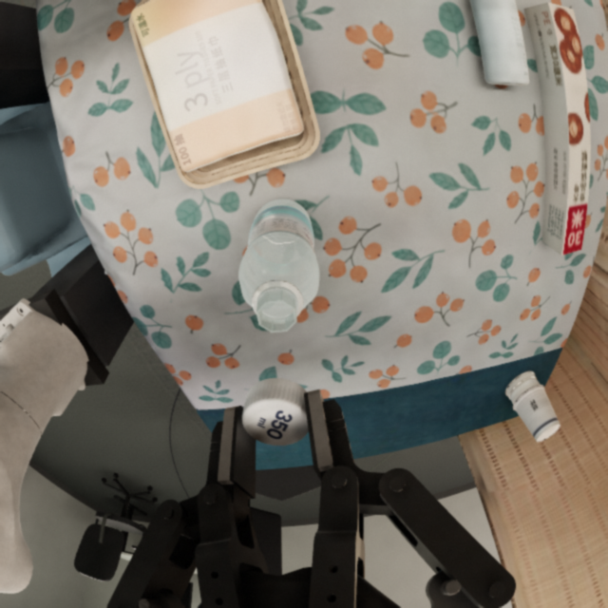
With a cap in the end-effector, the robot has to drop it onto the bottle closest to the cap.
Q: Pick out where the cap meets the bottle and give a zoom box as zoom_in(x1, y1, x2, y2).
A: zoom_in(170, 280, 370, 480)
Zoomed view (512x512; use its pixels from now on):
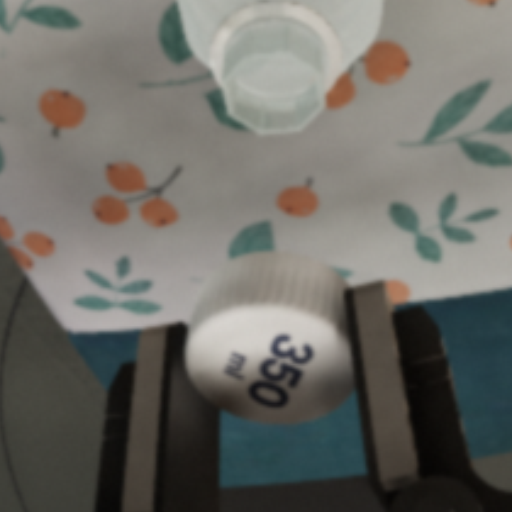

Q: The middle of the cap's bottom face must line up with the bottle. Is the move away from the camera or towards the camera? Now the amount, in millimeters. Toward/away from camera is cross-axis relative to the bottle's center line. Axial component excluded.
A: 6.8 mm towards

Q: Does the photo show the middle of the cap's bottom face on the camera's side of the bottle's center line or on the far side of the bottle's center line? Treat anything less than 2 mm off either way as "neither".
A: Far side
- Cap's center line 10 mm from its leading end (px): x=273, y=353
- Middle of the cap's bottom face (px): x=278, y=314
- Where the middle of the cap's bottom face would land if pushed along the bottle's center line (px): x=283, y=118
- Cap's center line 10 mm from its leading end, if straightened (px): x=277, y=360
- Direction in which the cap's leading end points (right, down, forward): [0.01, -0.41, 0.91]
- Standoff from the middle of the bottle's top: 56.8 mm
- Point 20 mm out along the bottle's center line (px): x=270, y=152
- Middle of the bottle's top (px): x=273, y=94
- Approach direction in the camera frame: [-0.04, -0.56, 0.83]

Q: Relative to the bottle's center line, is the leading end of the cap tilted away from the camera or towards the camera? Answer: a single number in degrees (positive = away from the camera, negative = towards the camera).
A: 10
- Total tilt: 10°
